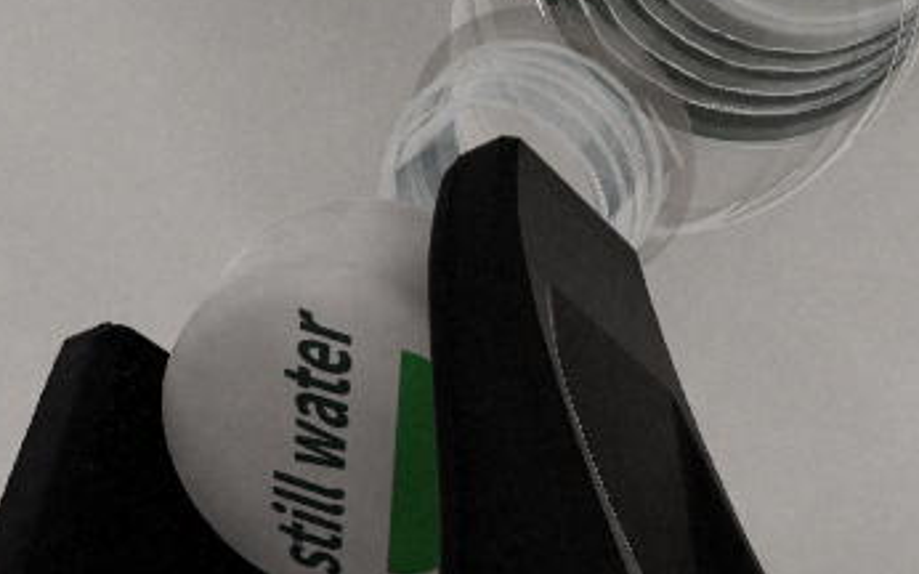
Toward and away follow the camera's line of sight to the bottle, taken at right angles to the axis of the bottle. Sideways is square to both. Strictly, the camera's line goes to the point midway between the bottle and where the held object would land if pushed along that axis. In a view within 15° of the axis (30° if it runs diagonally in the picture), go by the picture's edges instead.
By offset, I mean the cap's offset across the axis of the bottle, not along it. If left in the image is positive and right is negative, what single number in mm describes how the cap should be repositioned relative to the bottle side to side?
+2.5 mm

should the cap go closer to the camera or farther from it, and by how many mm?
farther from the camera, 4.8 mm

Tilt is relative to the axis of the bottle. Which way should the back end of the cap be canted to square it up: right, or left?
It should be canted left.
